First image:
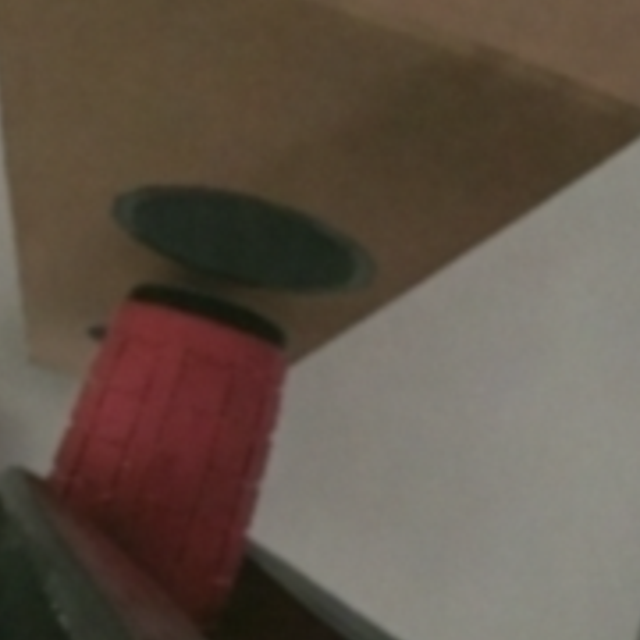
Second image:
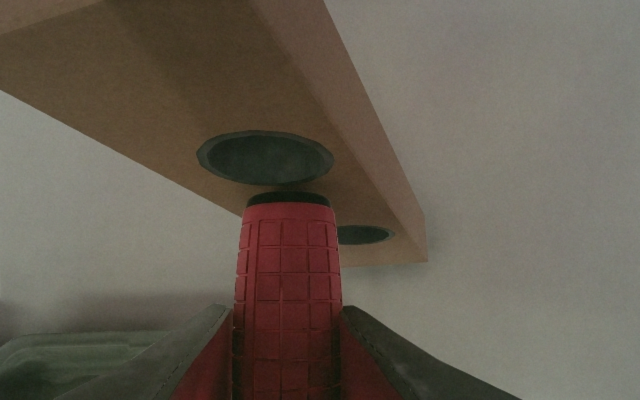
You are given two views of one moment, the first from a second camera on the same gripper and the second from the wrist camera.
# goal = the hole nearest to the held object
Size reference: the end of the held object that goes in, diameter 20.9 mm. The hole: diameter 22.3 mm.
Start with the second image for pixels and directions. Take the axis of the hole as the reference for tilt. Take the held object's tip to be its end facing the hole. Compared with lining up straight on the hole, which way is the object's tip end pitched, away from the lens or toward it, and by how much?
Toward the lens, 7°
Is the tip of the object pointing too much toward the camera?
Yes
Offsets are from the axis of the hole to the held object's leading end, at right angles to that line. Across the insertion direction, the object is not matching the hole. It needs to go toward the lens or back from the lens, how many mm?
Toward the lens, 10 mm.
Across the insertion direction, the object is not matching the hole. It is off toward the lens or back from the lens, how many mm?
Back from the lens, 10 mm.
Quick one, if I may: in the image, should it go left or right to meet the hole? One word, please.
left
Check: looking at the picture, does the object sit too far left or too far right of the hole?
Too far right
